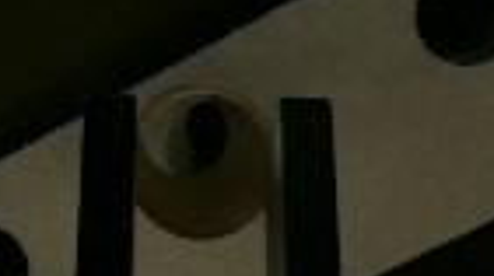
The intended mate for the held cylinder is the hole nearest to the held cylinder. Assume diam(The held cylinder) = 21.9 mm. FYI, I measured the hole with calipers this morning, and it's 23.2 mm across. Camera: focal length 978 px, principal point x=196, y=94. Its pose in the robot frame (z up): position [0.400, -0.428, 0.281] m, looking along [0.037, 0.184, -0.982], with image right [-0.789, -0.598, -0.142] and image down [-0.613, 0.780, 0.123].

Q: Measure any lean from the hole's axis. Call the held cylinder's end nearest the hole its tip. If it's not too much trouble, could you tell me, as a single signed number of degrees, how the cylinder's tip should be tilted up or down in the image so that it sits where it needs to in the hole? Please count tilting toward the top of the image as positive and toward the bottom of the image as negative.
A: +6°
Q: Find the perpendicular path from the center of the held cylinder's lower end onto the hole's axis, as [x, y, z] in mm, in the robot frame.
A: [-7.5, 1.2, 0.0]
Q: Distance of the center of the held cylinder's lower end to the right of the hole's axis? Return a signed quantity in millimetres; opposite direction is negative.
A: -5.3
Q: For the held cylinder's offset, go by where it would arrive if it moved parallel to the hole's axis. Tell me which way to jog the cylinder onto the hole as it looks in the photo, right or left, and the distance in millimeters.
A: Right, 5.3 millimeters
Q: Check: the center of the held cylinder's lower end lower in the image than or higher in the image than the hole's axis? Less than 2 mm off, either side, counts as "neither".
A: Higher
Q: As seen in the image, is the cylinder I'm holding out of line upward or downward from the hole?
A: upward
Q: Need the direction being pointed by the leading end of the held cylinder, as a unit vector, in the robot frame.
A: [0.08, 0.20, -0.98]
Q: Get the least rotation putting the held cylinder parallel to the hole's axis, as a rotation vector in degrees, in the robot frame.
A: [-12, 4, 0]
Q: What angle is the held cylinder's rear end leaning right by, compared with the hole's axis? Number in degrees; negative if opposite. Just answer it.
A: 10
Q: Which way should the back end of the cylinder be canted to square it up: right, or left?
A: It should be canted left.
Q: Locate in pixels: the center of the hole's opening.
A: x=213, y=148
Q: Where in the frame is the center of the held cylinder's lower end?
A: x=184, y=133
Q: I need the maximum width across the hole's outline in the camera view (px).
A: 97 px
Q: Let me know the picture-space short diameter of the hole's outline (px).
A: 94 px
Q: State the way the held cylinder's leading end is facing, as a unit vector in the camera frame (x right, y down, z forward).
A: [-0.04, -0.01, 1.00]
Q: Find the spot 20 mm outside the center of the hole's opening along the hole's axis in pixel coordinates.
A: x=202, y=165
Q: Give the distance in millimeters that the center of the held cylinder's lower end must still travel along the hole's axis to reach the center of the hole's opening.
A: Hard to tell when looking along the axis: about 0 to 21 mm. A look from the side would help.
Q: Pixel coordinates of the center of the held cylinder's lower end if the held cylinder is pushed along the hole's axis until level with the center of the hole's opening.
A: x=191, y=125
